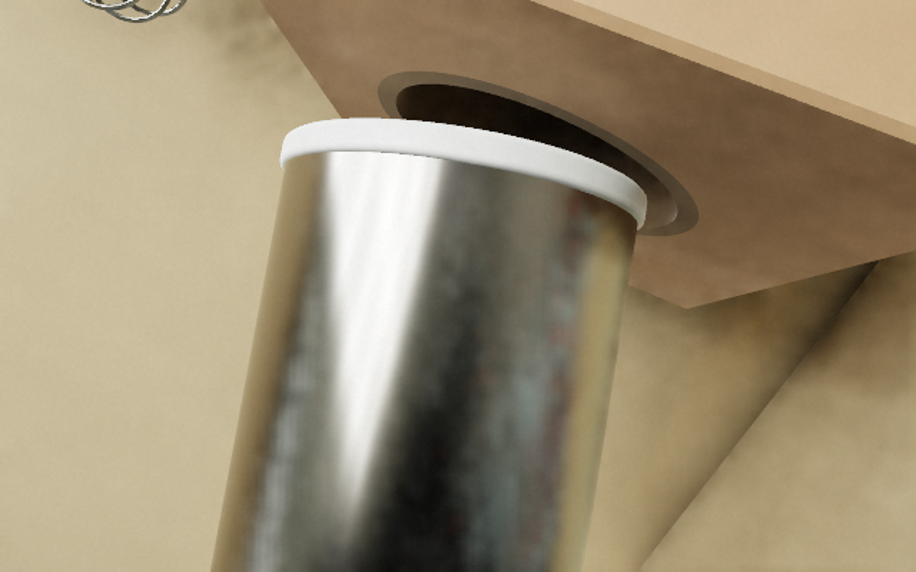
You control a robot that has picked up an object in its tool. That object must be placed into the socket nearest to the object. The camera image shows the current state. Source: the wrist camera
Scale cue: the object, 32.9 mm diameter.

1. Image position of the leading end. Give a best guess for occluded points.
(464, 179)
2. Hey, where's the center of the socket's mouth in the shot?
(531, 164)
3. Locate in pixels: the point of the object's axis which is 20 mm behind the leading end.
(429, 393)
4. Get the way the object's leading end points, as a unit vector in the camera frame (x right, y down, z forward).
[0.16, -0.98, 0.06]
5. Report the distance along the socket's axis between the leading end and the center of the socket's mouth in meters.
0.0078 m
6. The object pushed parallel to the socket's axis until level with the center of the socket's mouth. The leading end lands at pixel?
(498, 103)
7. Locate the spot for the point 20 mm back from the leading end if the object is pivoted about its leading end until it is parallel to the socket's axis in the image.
(376, 378)
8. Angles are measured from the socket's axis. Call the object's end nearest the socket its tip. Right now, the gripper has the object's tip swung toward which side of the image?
Left
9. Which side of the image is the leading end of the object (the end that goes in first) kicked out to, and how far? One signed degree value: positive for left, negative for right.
14°
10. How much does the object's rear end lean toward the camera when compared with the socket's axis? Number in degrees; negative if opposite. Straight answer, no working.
0
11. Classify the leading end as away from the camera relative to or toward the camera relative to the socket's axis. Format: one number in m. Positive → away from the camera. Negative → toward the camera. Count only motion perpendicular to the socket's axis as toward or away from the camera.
-0.0141
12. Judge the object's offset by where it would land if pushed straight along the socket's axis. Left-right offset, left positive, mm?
5.7 mm
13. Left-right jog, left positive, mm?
-5.7 mm
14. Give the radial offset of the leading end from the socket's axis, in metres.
0.0152
